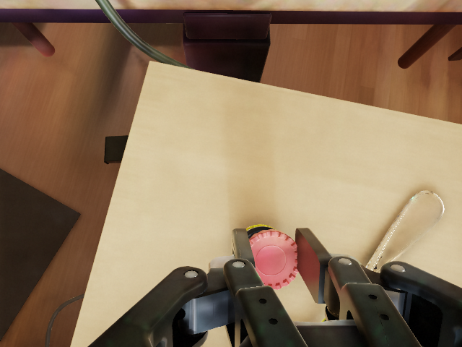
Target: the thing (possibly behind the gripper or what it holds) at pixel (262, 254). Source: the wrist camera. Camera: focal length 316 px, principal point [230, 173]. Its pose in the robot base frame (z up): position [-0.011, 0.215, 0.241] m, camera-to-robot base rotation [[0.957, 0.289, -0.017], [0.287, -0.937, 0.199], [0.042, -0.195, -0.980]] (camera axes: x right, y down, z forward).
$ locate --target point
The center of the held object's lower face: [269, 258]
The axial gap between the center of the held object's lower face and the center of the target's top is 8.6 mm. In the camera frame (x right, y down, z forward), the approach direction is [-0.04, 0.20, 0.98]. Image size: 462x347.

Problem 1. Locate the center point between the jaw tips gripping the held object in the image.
[270, 244]

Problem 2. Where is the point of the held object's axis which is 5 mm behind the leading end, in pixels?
[271, 261]

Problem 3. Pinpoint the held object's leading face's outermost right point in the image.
[298, 257]

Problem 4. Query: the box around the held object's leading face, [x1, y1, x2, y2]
[240, 228, 298, 286]

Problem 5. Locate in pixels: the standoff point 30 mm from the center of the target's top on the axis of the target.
[271, 258]

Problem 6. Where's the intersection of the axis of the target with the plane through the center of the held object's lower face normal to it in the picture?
[265, 255]

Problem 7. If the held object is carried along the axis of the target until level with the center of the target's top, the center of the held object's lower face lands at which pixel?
[267, 257]

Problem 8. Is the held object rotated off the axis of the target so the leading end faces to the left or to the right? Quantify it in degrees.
Left, 1°

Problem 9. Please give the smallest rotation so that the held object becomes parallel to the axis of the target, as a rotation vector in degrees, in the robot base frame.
[-14, -5, 0]

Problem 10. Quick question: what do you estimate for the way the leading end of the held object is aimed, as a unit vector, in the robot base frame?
[-0.09, 0.24, -0.97]

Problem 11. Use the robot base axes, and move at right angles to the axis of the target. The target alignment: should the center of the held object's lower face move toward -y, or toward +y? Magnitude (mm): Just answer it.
+y, 1 mm

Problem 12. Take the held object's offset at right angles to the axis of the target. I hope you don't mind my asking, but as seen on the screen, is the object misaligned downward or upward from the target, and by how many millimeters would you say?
Downward, 1 mm
